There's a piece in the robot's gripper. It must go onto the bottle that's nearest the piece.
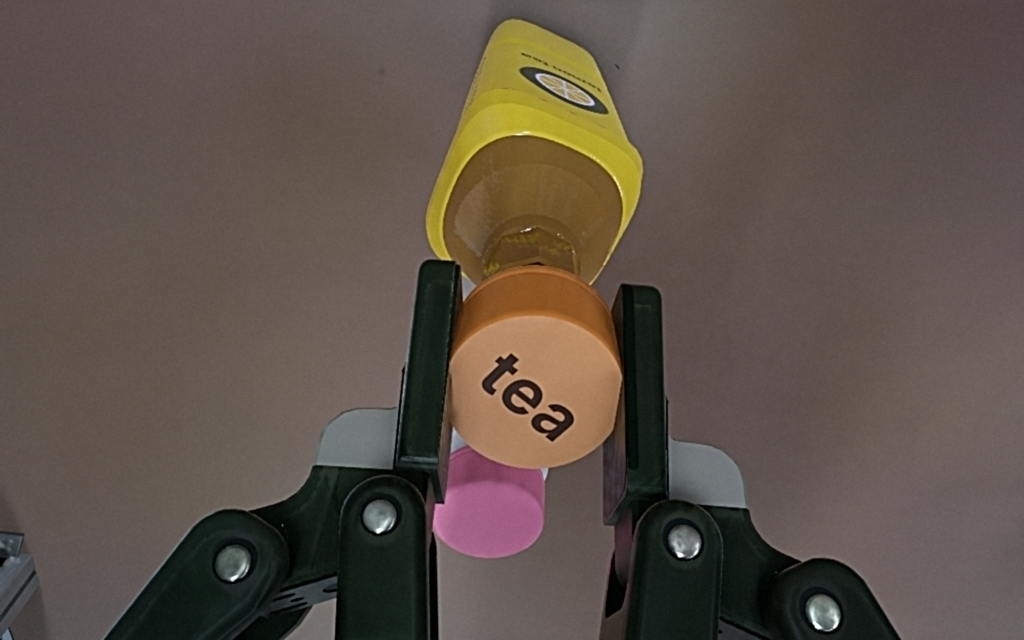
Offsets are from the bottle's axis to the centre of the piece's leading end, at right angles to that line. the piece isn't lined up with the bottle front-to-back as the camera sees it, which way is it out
forward, toward the camera
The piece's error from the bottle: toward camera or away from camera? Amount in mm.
Toward camera, 13.0 mm.
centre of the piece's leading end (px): (533, 337)
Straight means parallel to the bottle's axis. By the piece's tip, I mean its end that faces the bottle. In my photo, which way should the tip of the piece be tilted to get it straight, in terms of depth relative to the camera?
Toward the camera
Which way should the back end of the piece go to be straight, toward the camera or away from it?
Away from the camera, by 5°.
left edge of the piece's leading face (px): (453, 338)
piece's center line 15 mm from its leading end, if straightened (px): (534, 385)
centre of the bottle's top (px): (532, 302)
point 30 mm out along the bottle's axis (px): (532, 375)
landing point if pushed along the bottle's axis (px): (533, 255)
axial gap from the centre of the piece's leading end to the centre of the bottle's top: 35.2 mm
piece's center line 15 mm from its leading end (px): (533, 378)
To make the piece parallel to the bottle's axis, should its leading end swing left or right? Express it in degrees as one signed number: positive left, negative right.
1
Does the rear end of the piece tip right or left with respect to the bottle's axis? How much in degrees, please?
1 degree left
